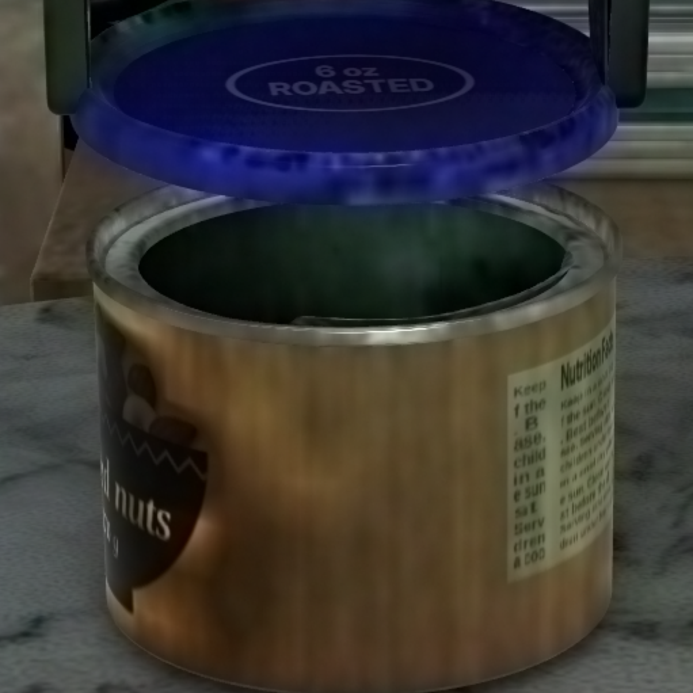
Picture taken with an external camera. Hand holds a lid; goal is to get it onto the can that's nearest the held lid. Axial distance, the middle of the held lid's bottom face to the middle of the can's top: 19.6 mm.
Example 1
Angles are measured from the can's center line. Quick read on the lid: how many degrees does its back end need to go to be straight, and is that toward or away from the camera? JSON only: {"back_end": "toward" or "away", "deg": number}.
{"back_end": "away", "deg": 2}

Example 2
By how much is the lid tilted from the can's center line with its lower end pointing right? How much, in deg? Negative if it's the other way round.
-1

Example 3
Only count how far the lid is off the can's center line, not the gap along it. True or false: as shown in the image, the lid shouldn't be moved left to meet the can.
True

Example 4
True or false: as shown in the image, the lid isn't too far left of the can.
False

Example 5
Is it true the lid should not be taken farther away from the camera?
Yes

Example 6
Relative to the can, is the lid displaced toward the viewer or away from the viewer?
Away from the viewer
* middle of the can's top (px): (354, 237)
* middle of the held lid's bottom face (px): (345, 111)
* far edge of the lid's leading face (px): (344, 26)
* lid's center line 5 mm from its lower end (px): (345, 81)
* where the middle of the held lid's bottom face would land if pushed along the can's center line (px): (346, 229)
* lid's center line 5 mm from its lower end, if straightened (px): (344, 80)
